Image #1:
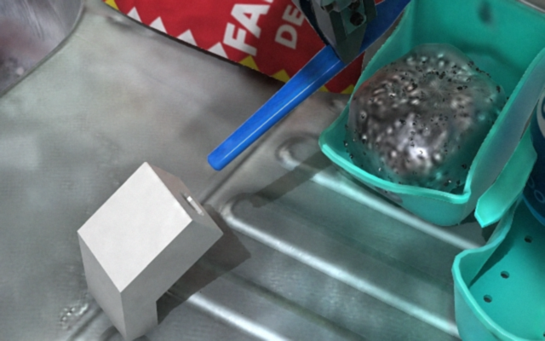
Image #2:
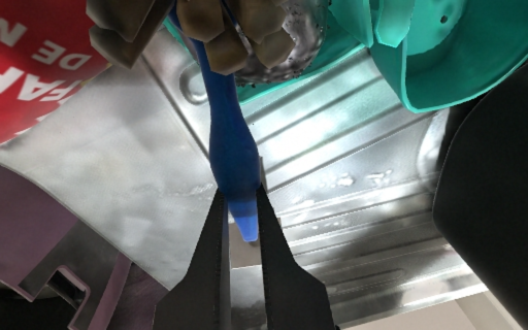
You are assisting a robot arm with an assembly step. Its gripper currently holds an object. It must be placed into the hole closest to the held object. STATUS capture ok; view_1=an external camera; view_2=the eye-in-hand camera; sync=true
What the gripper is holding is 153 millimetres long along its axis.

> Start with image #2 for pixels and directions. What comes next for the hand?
Swing the object's back end 7° down in the image, pivoting on its leading end. Move the object 5.2 mm right. Then push it straight in.
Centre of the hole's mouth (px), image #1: (191, 202)
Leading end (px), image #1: (211, 165)
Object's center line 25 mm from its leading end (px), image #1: (254, 127)
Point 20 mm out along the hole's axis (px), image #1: (223, 170)
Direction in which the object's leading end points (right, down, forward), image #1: [-0.75, 0.66, 0.03]
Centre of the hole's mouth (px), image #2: (259, 237)
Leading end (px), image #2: (250, 237)
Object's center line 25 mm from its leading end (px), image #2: (248, 226)
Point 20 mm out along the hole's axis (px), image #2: (259, 234)
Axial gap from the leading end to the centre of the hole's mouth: 17.2 mm
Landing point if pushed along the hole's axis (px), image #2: (251, 239)
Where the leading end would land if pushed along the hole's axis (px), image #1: (183, 193)

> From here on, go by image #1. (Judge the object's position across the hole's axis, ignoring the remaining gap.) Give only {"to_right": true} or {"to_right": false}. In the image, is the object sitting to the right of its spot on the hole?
{"to_right": false}

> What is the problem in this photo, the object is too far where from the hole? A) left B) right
A
